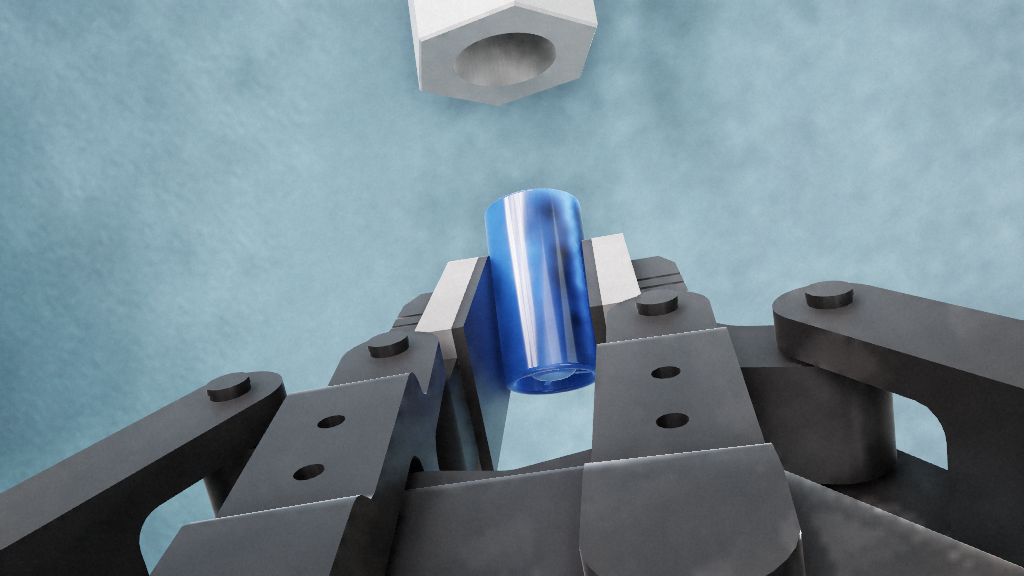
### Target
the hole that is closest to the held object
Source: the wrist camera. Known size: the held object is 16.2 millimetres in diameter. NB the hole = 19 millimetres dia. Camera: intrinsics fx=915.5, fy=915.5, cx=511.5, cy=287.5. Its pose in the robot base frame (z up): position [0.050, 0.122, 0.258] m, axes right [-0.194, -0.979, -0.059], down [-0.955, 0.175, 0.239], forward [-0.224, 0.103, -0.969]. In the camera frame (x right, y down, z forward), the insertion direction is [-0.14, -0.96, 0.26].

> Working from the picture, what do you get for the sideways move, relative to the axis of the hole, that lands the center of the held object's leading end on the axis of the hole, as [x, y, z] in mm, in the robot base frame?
[-2.3, 0.8, -4.4]
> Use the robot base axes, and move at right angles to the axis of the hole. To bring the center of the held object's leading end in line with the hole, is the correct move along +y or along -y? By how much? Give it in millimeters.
+y, 0.8 mm
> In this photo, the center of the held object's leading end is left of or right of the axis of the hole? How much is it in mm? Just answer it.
Right, 0.4 mm
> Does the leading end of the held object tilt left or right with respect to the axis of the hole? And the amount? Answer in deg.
Right, 1°
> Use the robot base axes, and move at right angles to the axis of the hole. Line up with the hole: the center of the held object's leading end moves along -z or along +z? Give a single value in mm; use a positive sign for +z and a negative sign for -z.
-4.4
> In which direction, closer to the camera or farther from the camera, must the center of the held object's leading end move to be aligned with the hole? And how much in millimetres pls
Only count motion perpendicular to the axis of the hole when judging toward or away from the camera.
Farther, 5.0 mm
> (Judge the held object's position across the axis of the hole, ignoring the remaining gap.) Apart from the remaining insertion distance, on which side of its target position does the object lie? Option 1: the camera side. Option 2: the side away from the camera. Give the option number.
1
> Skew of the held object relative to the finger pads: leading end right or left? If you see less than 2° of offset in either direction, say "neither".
neither
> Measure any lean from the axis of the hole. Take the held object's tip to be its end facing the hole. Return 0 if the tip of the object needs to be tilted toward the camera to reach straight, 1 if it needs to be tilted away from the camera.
0
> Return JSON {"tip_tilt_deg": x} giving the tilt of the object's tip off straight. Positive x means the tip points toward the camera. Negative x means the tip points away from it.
{"tip_tilt_deg": -7}
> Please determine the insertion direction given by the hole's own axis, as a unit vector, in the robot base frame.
[0.88, 0.00, -0.47]
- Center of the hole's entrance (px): (505, 60)
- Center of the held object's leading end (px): (532, 210)
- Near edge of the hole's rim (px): (501, 33)
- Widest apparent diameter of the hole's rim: 103 px
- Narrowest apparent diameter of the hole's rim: 51 px
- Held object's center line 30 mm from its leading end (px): (554, 380)
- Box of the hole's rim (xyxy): [454, 32, 556, 86]
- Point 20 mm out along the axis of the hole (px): (521, 160)
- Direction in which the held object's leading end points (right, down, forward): [-0.11, -0.92, 0.37]
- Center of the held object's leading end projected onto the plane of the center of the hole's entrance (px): (505, 46)
